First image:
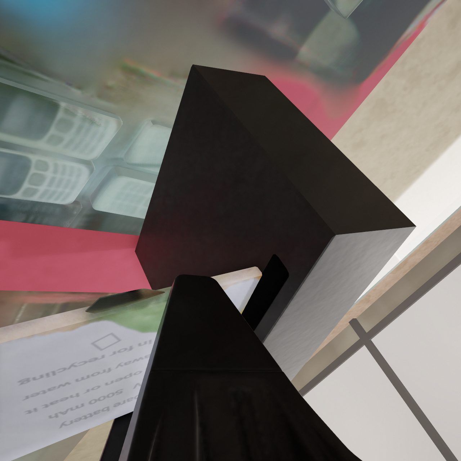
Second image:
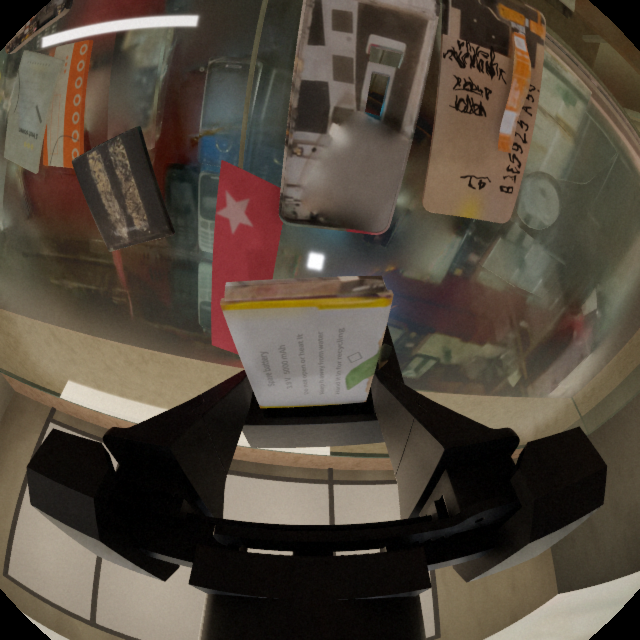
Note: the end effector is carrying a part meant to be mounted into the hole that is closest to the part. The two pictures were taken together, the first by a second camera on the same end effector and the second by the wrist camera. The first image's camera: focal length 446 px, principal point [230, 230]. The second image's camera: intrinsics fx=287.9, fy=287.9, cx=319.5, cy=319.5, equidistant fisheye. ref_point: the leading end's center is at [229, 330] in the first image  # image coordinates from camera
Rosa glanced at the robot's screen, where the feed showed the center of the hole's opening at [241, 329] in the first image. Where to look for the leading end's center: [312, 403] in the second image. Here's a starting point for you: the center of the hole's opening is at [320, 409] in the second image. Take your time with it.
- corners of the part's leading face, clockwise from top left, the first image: [256, 266], [264, 277], [206, 381], [201, 372]
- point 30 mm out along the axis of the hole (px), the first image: [158, 349]
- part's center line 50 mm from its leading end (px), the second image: [309, 352]
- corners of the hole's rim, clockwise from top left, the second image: [264, 404], [376, 399], [378, 412], [263, 417]
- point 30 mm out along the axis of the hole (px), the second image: [320, 379]
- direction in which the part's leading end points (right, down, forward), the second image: [0.01, 0.68, 0.74]
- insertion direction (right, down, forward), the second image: [0.00, 0.73, 0.68]
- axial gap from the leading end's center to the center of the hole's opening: 1.7 mm
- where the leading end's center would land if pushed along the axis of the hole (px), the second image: [313, 405]
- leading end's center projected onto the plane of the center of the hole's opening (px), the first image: [233, 329]
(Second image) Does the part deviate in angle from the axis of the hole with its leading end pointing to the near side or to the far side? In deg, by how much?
far side, 5°
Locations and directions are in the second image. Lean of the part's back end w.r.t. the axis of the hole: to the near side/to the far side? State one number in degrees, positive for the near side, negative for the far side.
5
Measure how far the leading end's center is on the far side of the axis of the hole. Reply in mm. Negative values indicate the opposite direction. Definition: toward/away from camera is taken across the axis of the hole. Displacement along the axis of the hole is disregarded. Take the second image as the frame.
3.1
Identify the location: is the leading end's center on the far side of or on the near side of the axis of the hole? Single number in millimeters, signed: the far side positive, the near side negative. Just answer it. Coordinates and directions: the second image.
3.1
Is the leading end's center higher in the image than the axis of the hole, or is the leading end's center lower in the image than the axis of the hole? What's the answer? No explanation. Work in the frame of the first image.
higher
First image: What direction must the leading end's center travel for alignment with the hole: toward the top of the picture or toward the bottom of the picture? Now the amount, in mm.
down, 0.7 mm
